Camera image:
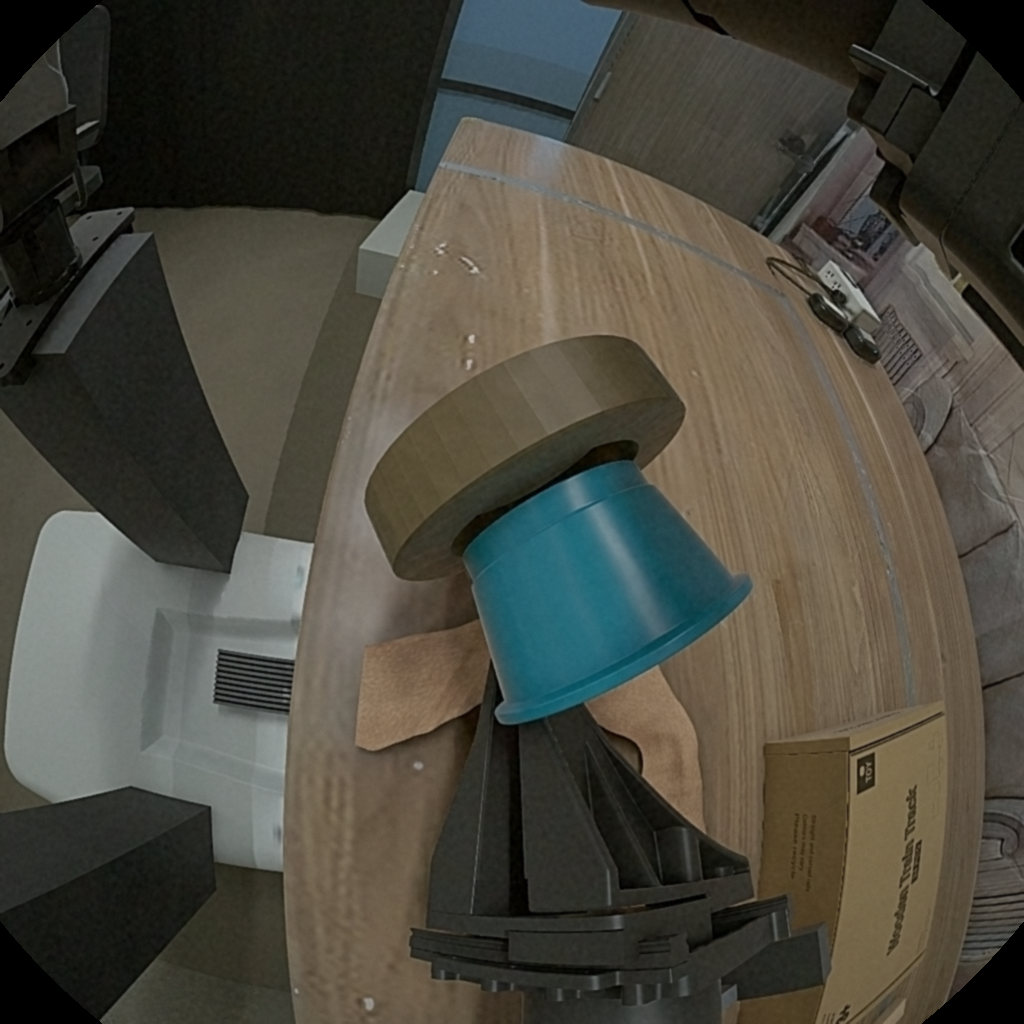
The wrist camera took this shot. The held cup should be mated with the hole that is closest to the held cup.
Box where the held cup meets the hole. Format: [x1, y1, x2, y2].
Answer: [350, 350, 720, 720]
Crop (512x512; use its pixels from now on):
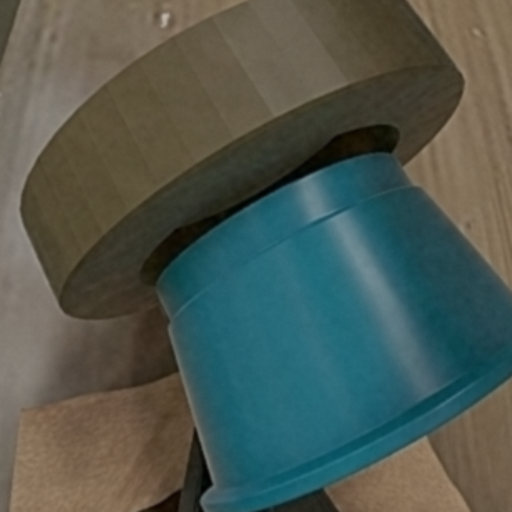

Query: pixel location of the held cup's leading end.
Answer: (279, 230)

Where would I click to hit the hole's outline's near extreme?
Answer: (252, 175)

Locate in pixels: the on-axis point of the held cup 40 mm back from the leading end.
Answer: (376, 408)

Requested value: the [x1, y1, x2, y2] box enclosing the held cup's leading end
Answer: [155, 152, 396, 296]

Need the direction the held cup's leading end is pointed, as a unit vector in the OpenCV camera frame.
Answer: [-0.45, -0.85, 0.26]

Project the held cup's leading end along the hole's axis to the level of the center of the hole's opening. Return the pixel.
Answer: (268, 211)

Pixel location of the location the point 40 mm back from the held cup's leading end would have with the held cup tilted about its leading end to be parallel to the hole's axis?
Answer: (379, 406)

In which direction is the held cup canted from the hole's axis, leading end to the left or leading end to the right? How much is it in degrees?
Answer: Right, 0.9°

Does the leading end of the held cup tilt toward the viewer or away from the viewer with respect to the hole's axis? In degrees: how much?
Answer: Away, 1.2°

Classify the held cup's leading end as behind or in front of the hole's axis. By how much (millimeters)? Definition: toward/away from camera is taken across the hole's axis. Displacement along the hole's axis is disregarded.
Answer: In front, 3.2 mm

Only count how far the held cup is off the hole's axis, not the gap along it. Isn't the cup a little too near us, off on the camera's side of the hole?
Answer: Yes
